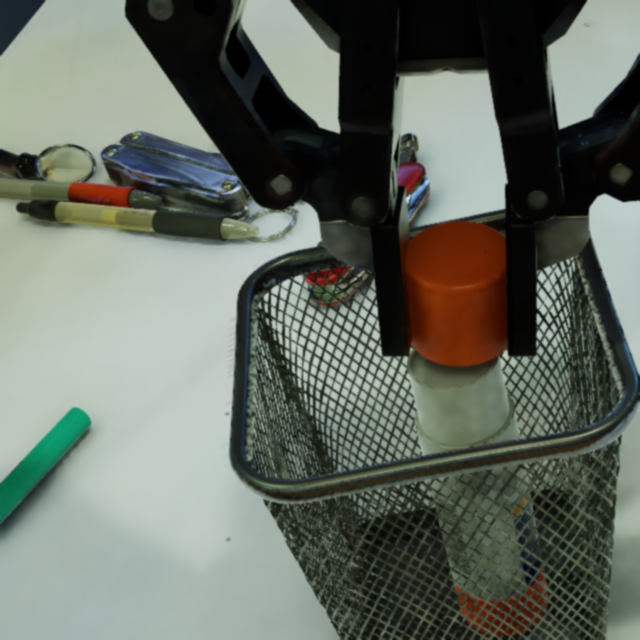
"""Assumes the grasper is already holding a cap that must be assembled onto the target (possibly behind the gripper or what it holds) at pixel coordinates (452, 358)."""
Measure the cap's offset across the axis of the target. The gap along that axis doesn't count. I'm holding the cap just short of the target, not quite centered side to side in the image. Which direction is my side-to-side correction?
Leftward.
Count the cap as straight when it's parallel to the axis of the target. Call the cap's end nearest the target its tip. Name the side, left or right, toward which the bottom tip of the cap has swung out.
left
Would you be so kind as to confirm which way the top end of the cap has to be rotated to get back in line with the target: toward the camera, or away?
Away
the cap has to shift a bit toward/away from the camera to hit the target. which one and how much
toward, 2 mm
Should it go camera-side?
Yes.
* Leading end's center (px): x=461, y=329
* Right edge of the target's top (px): x=498, y=349
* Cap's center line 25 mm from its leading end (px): x=456, y=253
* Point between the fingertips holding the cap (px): x=461, y=336
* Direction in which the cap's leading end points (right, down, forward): [0.12, 0.74, 0.66]
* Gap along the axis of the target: 0.007 m
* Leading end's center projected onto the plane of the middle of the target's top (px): x=465, y=350
